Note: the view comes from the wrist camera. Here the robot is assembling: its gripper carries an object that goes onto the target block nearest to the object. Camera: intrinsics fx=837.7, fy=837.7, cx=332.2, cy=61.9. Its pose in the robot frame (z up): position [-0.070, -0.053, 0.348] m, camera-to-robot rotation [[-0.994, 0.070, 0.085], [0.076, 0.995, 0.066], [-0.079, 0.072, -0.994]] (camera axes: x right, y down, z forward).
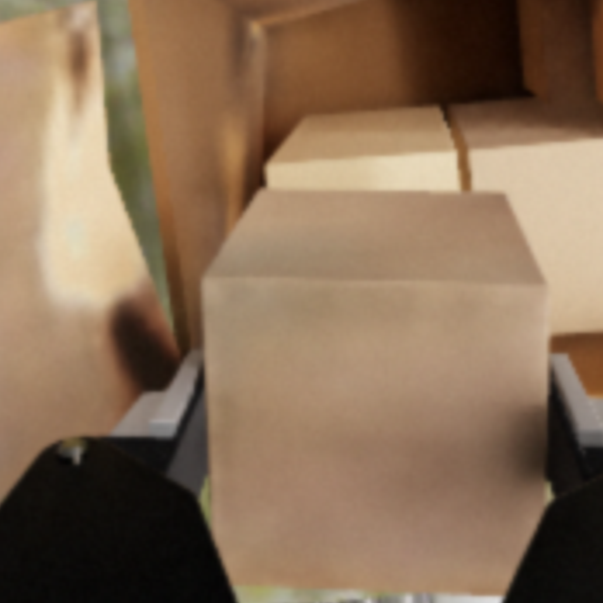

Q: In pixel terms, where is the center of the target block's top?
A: (367, 253)
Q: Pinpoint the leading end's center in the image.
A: (382, 305)
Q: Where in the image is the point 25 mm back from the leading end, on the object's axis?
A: (382, 356)
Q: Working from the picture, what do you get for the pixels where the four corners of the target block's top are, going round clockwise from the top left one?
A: (264, 163), (458, 152), (471, 343), (279, 351)
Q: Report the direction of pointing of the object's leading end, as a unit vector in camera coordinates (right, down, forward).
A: [0.06, -0.14, 0.99]
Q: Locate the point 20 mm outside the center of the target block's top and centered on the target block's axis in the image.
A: (364, 275)
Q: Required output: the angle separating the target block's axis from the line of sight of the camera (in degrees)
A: 17.1 deg
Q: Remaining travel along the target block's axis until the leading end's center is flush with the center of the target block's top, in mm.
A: Can't tell exactly from this far: roughly 31 to 57 mm. A closer look would help.
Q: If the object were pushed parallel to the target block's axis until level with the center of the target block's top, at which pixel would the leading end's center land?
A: (386, 247)
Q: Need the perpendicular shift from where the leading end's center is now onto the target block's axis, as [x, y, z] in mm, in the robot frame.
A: [5.5, 1.4, 0.0]
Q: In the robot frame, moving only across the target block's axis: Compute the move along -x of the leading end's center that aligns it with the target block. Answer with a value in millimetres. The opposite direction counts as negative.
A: -6
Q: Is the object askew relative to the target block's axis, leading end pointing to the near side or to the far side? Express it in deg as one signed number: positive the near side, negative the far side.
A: +3.7
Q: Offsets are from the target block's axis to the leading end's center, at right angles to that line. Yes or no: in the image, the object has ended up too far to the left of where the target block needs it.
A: No
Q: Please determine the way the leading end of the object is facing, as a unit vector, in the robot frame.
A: [0.01, -0.07, -1.00]
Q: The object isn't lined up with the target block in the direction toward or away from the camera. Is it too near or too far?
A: Too near
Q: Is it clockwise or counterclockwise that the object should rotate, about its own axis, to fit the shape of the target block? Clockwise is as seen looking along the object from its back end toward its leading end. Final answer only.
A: Counterclockwise
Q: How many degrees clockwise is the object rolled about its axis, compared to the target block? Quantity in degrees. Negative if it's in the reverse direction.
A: +4.4
